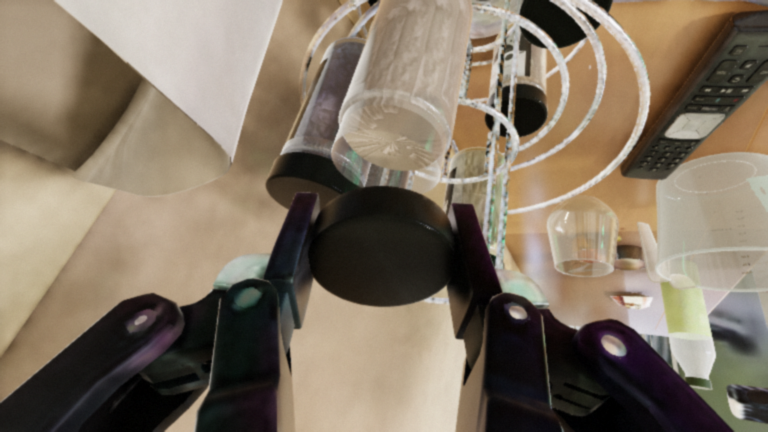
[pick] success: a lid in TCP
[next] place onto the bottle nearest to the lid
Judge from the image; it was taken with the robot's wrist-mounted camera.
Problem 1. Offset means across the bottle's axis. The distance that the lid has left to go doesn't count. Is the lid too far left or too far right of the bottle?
right
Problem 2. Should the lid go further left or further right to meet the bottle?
left
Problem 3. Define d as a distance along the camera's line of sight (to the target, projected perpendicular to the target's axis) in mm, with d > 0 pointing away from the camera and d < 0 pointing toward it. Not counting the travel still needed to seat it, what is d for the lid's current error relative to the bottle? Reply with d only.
1.9
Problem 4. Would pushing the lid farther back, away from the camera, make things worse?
Yes
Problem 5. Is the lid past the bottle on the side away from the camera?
Yes
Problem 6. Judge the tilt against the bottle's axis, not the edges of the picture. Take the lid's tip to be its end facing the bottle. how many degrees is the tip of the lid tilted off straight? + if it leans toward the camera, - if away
-22°
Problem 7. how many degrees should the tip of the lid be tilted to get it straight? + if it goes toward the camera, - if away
+22°
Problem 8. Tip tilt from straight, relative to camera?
22° away from the camera.
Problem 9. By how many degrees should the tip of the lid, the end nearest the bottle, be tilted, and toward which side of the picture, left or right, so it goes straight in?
8° to the right
